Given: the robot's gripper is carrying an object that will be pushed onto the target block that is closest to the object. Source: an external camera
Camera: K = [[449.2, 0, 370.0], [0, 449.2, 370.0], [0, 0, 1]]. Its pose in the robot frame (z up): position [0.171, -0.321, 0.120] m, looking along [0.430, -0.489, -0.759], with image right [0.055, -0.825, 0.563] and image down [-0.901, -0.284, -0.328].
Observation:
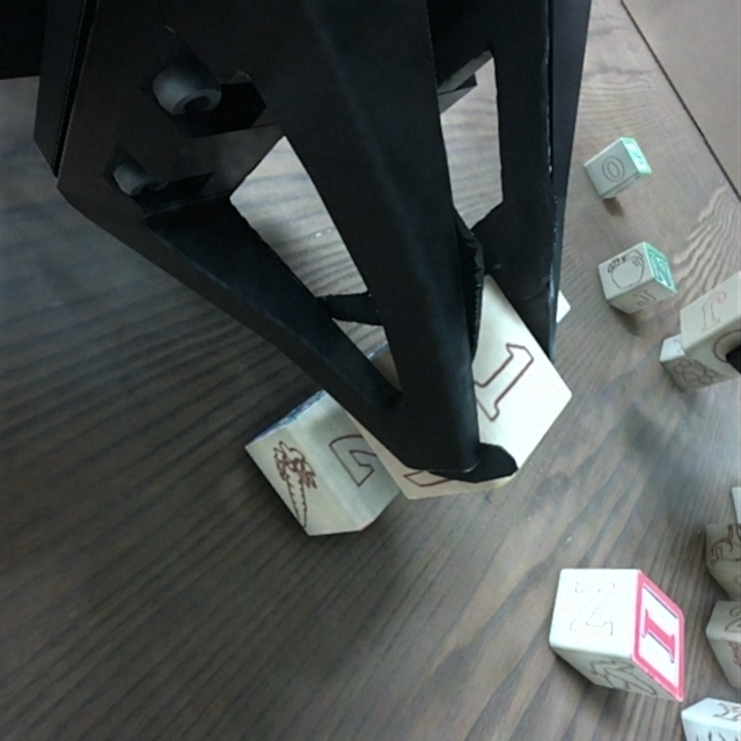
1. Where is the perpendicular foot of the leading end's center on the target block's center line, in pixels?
(395, 428)
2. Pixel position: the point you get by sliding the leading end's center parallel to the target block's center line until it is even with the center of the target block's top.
(378, 419)
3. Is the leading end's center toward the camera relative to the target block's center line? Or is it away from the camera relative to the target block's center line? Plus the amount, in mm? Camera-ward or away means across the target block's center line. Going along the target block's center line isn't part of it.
away, 5.5 mm
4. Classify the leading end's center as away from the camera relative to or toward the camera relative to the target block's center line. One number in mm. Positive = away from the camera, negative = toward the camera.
5.5
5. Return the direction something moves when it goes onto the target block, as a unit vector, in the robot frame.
[0.00, 0.00, -1.00]
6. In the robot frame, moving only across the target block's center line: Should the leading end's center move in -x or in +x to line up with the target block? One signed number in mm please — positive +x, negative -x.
-5.8
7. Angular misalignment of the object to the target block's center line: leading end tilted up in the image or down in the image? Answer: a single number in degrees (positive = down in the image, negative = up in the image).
0
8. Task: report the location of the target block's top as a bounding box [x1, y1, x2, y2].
[290, 361, 432, 529]
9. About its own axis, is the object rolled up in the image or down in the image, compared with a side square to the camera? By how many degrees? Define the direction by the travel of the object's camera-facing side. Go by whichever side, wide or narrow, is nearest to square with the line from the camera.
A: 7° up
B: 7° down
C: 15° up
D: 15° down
D
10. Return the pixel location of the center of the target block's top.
(367, 439)
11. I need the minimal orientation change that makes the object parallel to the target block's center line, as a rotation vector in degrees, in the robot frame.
[4, 2, 0]
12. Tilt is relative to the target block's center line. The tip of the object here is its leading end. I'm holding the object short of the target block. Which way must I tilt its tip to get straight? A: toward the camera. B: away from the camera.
A
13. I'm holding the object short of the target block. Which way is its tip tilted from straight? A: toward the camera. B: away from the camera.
B
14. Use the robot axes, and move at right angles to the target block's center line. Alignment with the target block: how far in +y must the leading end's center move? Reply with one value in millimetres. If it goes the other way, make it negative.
2.9
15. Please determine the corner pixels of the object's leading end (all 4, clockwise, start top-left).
(324, 387), (406, 327), (474, 424), (404, 500)
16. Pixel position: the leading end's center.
(406, 407)
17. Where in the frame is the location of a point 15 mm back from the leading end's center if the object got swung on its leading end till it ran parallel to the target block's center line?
(450, 388)
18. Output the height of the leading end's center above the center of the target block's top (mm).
11.2 mm
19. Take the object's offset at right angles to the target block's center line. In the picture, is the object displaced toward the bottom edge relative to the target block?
No
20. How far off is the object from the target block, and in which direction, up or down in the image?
3.6 mm up
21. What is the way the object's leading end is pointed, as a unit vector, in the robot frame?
[0.04, -0.06, -1.00]
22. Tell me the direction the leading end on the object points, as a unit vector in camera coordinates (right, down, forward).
[-0.51, 0.31, 0.81]
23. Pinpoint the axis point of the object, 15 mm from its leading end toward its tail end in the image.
(447, 389)
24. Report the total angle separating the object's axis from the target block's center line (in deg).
4°
